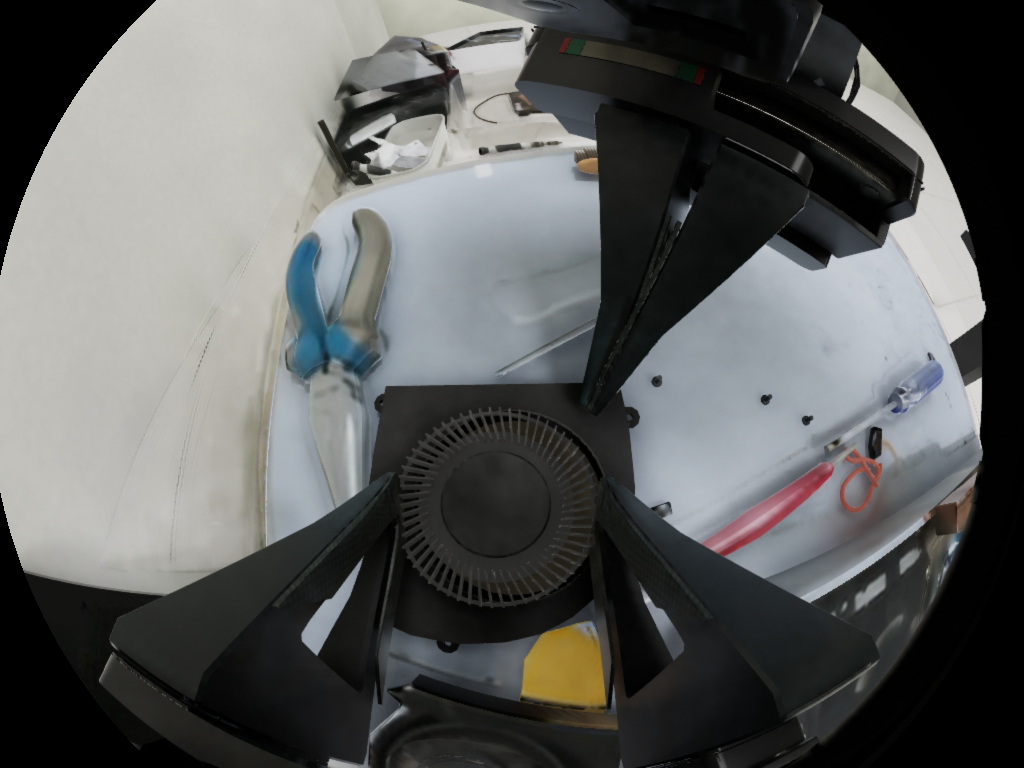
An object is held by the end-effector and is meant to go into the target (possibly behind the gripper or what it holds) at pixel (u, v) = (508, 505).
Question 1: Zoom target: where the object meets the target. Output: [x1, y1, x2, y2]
[360, 380, 700, 720]
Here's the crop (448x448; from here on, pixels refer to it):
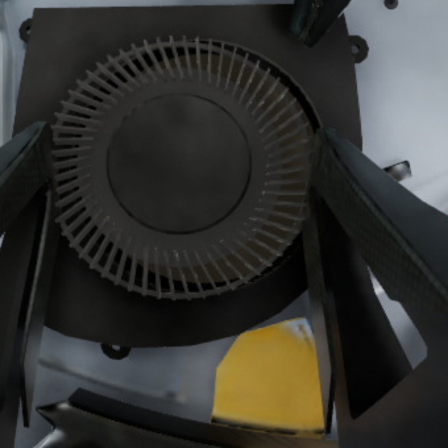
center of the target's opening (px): (195, 165)
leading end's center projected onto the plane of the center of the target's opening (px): (183, 166)

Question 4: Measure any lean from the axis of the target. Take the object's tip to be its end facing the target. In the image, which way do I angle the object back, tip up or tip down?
Tip up

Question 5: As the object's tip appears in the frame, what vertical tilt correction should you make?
Tip tilted up
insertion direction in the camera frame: [0.11, 0.36, 0.93]

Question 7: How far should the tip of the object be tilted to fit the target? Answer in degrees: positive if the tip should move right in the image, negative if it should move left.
+7.5°

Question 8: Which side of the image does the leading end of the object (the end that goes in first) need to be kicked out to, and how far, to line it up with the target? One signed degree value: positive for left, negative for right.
-7.5°
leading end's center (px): (179, 165)
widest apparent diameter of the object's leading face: 263 px
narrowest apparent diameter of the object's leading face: 254 px
